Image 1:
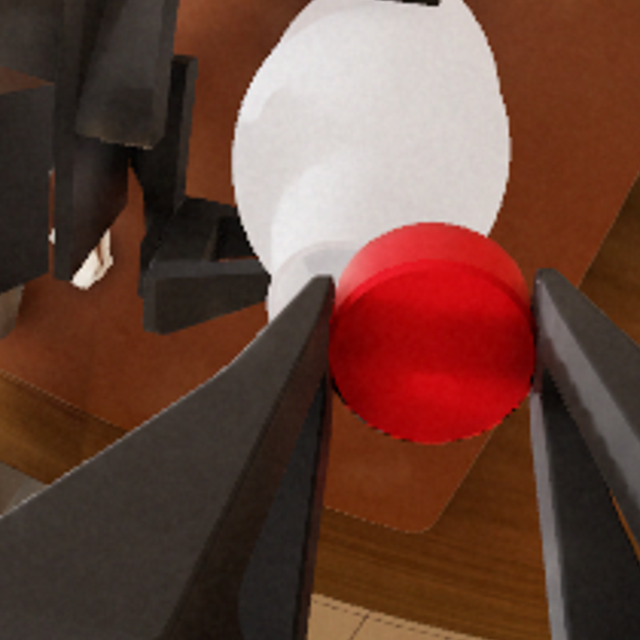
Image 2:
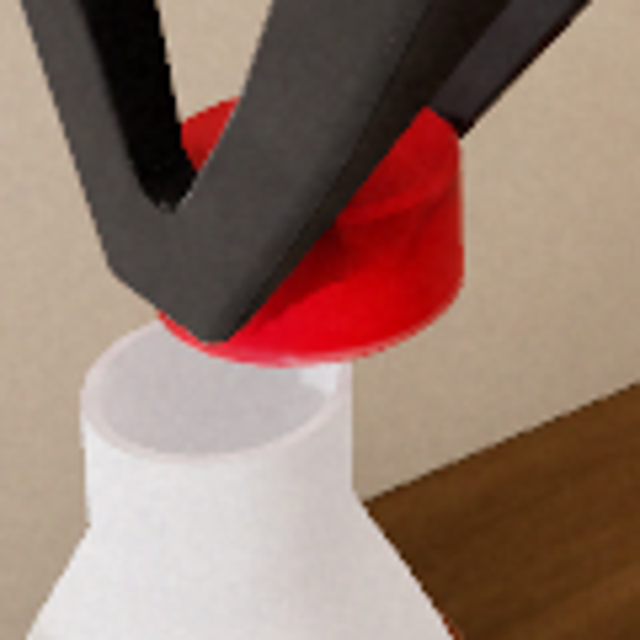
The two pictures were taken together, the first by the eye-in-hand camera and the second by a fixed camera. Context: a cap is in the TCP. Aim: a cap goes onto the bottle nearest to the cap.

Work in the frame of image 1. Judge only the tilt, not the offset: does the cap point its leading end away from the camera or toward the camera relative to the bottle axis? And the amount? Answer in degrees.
away, 1.2 deg

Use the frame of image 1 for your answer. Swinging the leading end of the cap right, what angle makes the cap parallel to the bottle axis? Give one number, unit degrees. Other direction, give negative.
-0.1

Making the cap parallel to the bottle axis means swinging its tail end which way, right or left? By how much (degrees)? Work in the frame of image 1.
right, 0.1 deg

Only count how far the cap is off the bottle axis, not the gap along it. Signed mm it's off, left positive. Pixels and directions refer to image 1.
-14.3 mm

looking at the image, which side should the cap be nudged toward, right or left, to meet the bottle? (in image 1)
left

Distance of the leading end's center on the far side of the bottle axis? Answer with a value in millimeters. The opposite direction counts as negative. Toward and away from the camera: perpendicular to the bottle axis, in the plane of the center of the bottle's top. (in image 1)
-2.3

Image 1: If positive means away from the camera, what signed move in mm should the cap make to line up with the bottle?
+2.3 mm
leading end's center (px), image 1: [431, 312]
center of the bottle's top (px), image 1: [341, 309]
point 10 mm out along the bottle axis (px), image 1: [335, 340]
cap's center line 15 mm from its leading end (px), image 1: [433, 360]
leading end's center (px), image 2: [311, 279]
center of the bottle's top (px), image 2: [219, 377]
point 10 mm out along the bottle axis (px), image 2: [216, 286]
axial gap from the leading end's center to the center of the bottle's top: 2.7 mm
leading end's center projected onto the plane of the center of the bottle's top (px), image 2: [312, 302]
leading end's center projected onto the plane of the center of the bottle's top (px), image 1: [431, 304]
